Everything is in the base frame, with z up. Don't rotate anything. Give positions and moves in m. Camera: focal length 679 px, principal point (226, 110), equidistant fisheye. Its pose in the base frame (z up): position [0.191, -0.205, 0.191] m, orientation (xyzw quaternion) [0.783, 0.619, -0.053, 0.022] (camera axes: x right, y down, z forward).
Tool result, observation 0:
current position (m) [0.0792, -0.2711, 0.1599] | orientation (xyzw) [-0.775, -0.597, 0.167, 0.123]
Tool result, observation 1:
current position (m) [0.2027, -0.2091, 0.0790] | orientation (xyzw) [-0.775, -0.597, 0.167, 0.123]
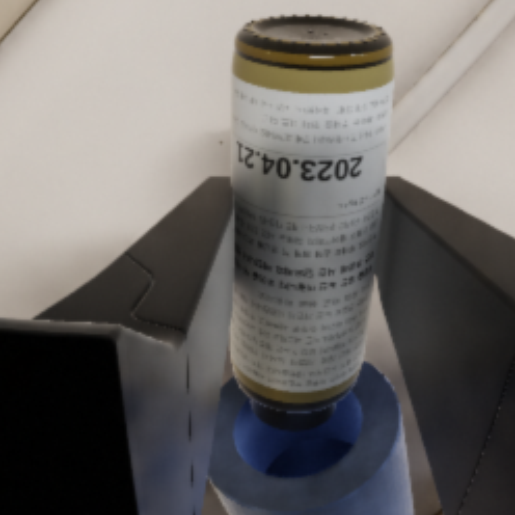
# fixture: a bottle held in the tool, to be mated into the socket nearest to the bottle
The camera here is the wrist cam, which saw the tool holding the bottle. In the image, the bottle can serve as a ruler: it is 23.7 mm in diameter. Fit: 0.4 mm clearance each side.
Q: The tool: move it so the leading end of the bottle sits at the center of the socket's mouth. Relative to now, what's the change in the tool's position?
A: [0.0045, -0.0002, 0.0005]
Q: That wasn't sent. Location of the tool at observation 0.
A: [0.0792, -0.2711, 0.1599]
